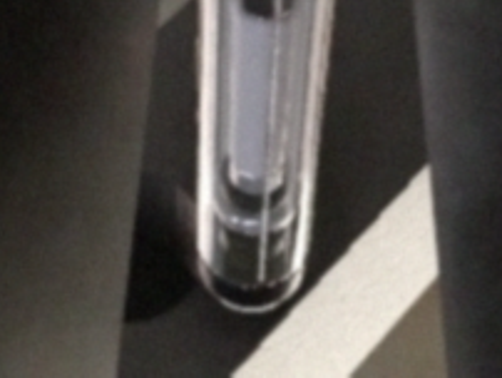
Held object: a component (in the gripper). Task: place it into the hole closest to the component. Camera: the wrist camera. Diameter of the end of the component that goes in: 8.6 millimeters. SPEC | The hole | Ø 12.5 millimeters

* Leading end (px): [251, 268]
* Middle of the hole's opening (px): [127, 244]
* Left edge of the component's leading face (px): [198, 267]
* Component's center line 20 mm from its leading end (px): [259, 129]
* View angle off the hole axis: 23 degrees
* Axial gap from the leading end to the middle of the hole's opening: 2 mm
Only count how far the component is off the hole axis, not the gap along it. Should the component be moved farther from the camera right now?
Yes
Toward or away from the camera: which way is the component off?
Toward the camera
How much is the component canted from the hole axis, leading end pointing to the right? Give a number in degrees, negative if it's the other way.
1
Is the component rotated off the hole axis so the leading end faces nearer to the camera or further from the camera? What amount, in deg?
Nearer, 5 degrees
